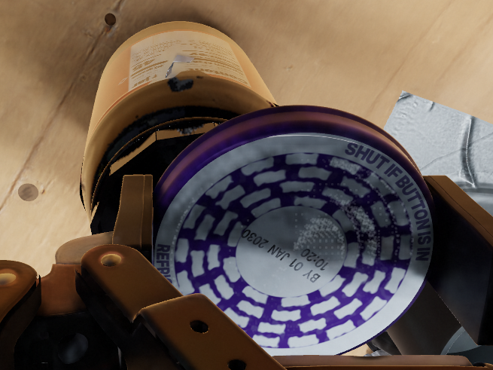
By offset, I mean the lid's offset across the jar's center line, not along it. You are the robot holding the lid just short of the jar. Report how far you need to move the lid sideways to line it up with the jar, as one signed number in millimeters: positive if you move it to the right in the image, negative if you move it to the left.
-20.5 mm
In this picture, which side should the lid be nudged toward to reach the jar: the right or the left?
It should be nudged toward the left.
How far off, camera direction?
6.8 mm too close to the camera.
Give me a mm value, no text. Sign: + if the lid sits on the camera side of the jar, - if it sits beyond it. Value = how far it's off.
6.8
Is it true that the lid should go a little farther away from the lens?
Yes
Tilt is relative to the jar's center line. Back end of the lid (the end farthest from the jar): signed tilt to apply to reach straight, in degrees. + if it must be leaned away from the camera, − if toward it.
-5.4°
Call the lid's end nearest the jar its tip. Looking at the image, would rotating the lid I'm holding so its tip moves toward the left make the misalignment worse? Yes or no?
No
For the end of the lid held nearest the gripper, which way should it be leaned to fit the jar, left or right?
right
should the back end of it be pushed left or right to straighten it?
right
